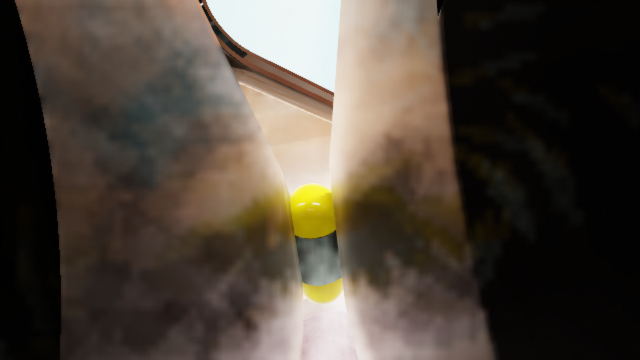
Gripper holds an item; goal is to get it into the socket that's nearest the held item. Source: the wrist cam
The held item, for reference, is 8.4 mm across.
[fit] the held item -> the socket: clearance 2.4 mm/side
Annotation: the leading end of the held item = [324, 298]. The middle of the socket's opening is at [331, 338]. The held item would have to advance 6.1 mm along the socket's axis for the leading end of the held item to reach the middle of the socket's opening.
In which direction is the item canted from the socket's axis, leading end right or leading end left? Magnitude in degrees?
1° right
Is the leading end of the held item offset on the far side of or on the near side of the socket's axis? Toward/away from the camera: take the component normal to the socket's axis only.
far side
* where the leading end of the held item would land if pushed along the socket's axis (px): [327, 324]
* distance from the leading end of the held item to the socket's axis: 3.3 mm
